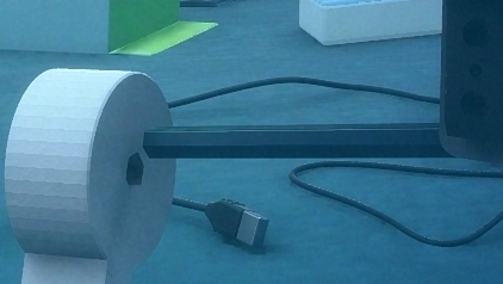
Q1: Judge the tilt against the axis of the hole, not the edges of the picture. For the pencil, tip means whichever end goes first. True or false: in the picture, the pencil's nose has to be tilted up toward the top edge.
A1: True
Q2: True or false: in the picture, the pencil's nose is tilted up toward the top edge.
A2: False
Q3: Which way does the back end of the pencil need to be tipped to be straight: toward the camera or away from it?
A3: The back end needs to be tipped away from the camera.
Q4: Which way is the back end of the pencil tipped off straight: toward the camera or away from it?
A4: The back end is tipped toward the camera.
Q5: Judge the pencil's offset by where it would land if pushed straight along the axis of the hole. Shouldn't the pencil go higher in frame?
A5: No
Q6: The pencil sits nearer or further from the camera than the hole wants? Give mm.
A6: Nearer, 2 mm.
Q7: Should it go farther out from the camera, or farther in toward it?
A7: Farther out from the camera, 2 mm.
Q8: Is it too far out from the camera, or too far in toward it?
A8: Too far in toward the camera, 2 mm.
